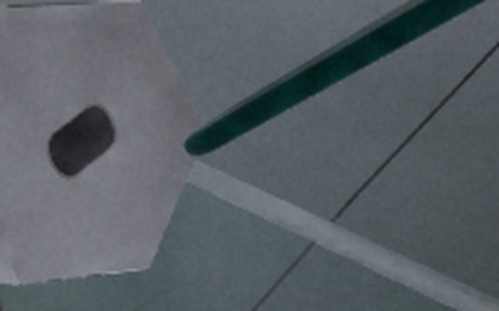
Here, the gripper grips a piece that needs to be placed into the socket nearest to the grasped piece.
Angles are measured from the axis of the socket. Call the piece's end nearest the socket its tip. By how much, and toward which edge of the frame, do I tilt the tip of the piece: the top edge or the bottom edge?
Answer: 24° toward the top edge

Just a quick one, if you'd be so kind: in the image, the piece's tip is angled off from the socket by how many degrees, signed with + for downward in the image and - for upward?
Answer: +24°
